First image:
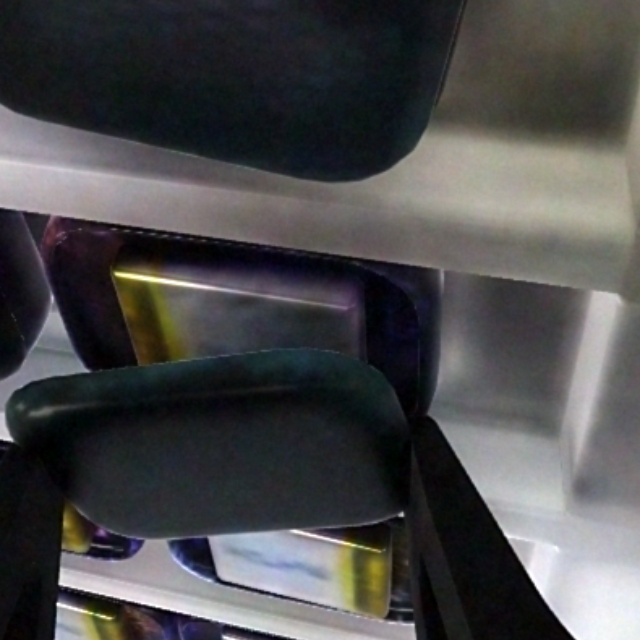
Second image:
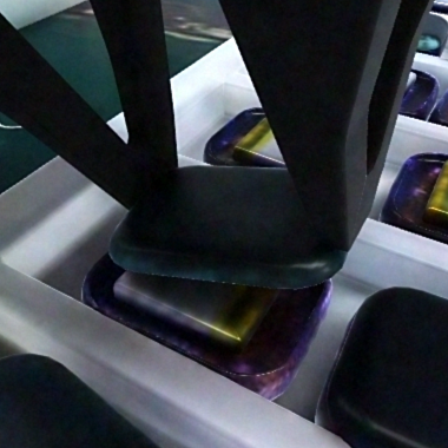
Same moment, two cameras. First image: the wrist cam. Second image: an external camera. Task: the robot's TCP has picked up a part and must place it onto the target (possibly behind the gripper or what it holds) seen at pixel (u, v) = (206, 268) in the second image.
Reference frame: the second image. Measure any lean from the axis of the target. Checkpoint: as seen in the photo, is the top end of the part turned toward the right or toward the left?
left

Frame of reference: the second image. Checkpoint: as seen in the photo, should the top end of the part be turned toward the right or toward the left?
right

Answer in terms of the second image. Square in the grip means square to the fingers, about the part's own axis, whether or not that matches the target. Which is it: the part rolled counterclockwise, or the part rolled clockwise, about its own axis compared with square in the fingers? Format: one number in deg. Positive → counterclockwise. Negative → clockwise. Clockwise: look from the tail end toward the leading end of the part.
15

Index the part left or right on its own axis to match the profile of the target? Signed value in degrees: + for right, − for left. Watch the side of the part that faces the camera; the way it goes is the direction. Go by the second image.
-12

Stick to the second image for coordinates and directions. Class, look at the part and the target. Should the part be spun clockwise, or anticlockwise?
clockwise

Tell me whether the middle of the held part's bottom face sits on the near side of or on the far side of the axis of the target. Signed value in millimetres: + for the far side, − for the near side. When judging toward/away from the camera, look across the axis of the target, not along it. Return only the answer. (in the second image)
7

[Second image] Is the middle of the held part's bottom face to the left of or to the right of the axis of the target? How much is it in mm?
5 mm right

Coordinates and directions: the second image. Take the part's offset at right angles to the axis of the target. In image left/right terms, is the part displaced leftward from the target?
No

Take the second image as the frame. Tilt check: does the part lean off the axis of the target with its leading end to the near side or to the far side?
Near side

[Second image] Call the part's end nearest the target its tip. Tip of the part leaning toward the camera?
Yes
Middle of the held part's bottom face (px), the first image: [219, 446]
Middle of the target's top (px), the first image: [239, 357]
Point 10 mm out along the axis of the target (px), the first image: [218, 431]
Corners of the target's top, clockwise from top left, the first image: [104, 271], [357, 306], [363, 435], [143, 398]
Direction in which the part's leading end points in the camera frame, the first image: [0.06, -0.71, 0.70]
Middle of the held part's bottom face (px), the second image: [234, 221]
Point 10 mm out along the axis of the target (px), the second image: [207, 231]
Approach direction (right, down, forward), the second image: [-0.02, 0.70, 0.71]
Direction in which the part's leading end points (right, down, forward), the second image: [0.12, 0.77, 0.62]
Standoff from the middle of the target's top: 7 mm
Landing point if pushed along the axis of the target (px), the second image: [232, 247]
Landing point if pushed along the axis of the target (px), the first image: [234, 392]

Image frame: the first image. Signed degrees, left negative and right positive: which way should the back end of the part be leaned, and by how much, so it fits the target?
-10°

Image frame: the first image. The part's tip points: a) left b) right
a
